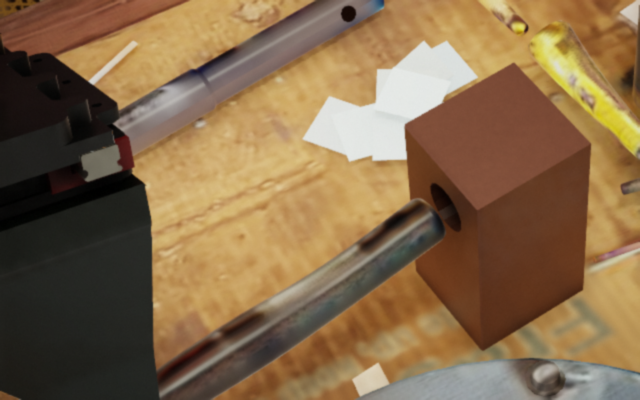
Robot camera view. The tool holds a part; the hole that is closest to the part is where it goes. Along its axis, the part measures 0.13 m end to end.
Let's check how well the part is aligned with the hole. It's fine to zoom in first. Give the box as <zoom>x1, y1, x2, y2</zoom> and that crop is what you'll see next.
<zoom>250, 120, 470, 340</zoom>
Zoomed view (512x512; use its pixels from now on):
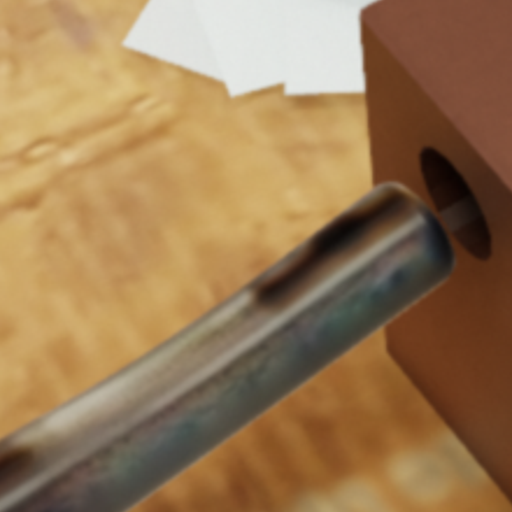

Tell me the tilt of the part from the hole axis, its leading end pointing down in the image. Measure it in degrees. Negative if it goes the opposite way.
-3

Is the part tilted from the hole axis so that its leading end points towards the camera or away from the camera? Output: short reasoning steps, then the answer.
If it were straight, the part would be seen about 73° from end-on
It's seen about 71° from end-on
Its rear end leans 73 - 71 = 2° towards the camera, so its leading end points away from the camera
Answer: away

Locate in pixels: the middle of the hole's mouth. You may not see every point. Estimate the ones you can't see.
[455, 203]

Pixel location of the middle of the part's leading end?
[430, 221]

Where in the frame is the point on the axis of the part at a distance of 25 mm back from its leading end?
[263, 333]

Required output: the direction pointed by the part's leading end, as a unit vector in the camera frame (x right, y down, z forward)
[0.80, -0.52, 0.29]

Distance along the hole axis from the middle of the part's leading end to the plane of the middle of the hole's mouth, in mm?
3.7 mm

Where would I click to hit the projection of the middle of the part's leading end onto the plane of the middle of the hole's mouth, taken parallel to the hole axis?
[456, 206]

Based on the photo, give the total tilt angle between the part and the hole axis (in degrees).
4
